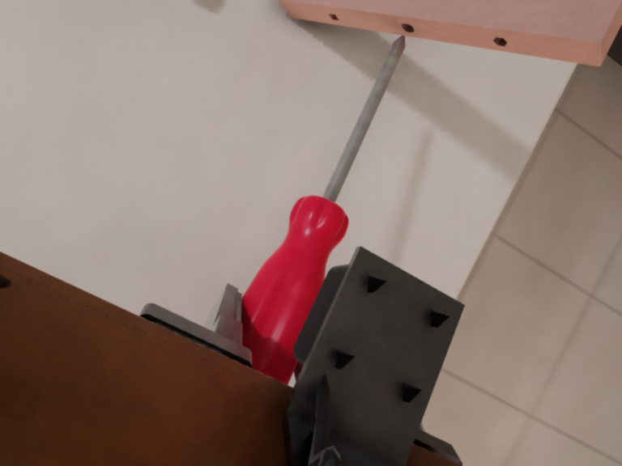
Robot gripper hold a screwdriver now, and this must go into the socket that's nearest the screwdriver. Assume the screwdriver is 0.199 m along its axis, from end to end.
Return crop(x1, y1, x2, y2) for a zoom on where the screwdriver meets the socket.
crop(350, 0, 450, 100)
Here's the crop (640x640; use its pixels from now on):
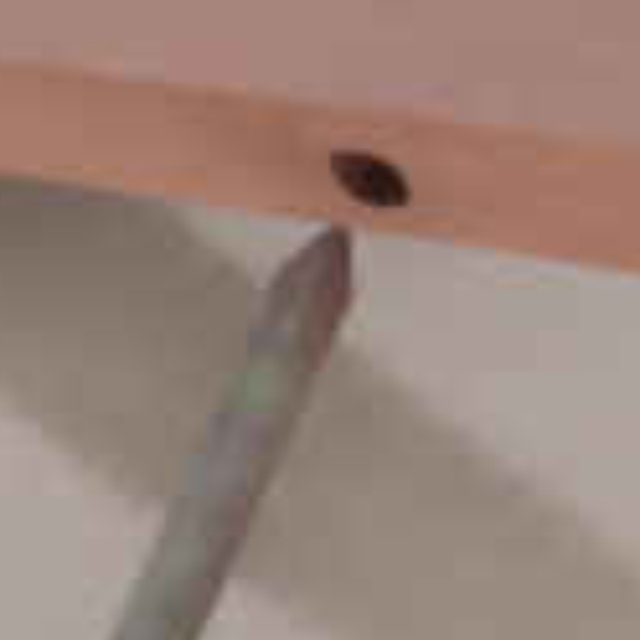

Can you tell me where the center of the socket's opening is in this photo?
x=369, y=179

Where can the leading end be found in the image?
x=340, y=230

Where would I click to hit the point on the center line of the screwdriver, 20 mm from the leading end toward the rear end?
x=243, y=441

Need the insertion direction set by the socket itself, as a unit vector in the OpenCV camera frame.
[0.47, -0.88, 0.05]

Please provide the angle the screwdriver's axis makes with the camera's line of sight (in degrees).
48.5

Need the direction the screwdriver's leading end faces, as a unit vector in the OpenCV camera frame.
[0.40, -0.87, 0.30]

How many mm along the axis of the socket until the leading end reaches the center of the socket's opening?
3.3 mm

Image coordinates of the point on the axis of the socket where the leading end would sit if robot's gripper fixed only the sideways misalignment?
x=348, y=219

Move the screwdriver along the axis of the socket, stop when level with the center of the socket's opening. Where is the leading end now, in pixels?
x=361, y=191

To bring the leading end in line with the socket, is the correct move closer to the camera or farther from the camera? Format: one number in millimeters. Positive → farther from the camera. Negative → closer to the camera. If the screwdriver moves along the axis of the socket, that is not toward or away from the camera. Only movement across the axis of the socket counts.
-2.0

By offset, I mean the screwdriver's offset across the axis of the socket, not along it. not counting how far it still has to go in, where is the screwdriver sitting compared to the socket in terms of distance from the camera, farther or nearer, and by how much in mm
farther, 2.0 mm

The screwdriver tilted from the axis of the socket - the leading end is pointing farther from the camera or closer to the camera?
farther

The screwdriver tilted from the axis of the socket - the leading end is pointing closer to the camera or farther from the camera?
farther

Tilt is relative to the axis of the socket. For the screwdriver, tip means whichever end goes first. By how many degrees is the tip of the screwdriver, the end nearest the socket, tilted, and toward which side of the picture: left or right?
2.7° to the left

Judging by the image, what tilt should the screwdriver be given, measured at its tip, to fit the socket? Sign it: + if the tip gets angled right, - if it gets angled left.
2.7°
